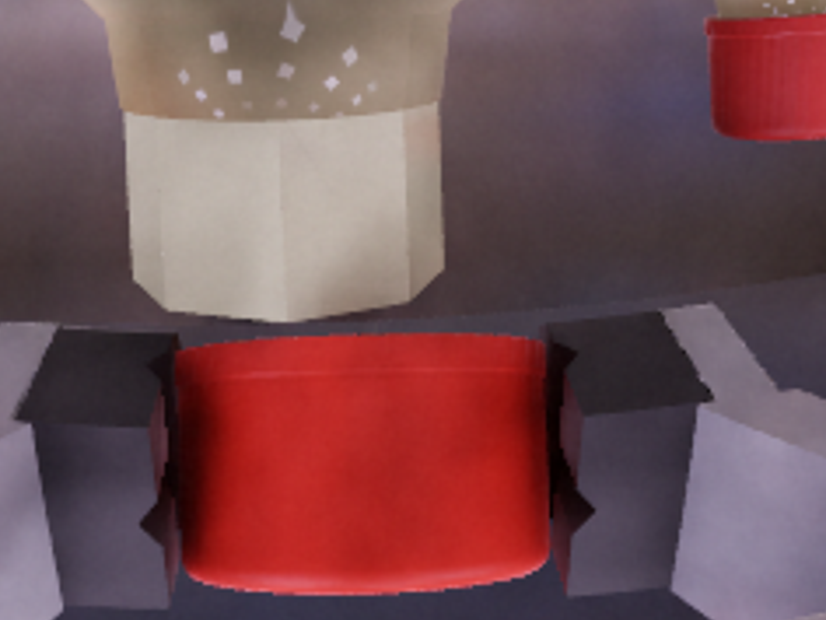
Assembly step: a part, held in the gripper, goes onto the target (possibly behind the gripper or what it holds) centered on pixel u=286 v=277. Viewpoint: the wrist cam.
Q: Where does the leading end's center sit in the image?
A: [360, 357]

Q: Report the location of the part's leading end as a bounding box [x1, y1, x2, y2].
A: [171, 332, 547, 375]

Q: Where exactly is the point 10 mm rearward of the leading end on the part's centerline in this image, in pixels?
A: [363, 474]

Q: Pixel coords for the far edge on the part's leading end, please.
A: [354, 375]

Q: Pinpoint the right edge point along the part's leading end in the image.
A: [544, 347]

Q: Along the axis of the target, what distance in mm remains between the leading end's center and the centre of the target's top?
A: 7.3 mm

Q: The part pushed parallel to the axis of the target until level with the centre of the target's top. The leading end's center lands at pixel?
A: [356, 276]

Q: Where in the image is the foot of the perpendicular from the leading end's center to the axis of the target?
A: [290, 358]

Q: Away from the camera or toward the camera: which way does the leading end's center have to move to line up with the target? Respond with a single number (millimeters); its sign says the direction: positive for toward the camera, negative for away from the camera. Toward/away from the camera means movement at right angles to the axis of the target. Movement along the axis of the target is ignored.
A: -0.4

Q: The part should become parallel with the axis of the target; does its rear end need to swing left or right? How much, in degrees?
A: 1° right

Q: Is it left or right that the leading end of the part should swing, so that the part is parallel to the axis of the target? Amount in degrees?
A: 1° left

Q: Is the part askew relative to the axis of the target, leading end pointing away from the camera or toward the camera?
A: away

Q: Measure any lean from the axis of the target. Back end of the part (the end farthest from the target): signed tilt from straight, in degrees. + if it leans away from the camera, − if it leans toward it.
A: -26°
